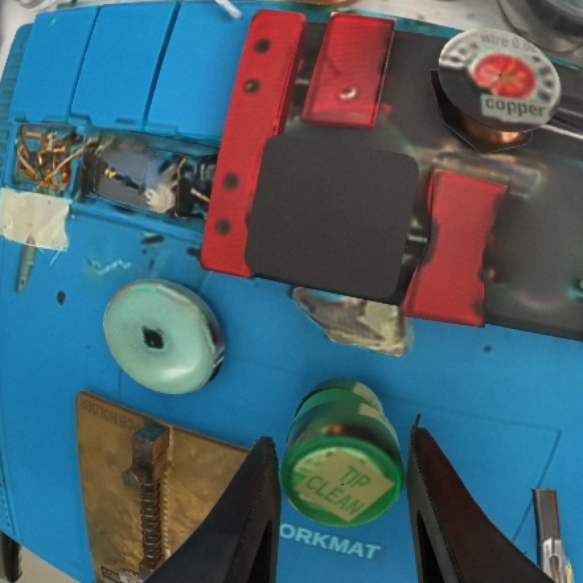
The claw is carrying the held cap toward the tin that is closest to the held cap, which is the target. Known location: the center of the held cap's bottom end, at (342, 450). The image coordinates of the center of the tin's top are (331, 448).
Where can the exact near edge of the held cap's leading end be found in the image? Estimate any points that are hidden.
(357, 401)

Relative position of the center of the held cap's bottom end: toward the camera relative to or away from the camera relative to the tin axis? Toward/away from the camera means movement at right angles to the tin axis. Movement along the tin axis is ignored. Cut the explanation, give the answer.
Toward

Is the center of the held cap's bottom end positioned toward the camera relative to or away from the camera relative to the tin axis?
Toward

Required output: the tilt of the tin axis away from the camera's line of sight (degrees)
29°

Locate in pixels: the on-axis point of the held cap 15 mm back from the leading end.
(342, 479)

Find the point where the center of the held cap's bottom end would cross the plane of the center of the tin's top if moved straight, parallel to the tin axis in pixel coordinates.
(345, 442)

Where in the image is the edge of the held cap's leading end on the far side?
(329, 493)

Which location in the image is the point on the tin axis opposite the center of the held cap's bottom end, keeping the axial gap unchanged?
(329, 456)

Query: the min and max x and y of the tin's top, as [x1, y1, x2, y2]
[286, 406, 378, 486]

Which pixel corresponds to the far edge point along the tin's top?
(321, 484)

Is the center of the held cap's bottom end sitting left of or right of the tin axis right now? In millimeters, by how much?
Right, 3 mm

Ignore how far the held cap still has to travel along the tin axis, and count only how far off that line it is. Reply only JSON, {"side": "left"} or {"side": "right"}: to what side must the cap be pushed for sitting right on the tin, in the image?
{"side": "left"}

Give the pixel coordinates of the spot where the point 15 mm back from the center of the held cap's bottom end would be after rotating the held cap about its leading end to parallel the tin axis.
(335, 479)

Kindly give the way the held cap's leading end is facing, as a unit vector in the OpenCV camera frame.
[0.00, -0.10, 1.00]

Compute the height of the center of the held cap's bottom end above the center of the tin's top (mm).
5 mm
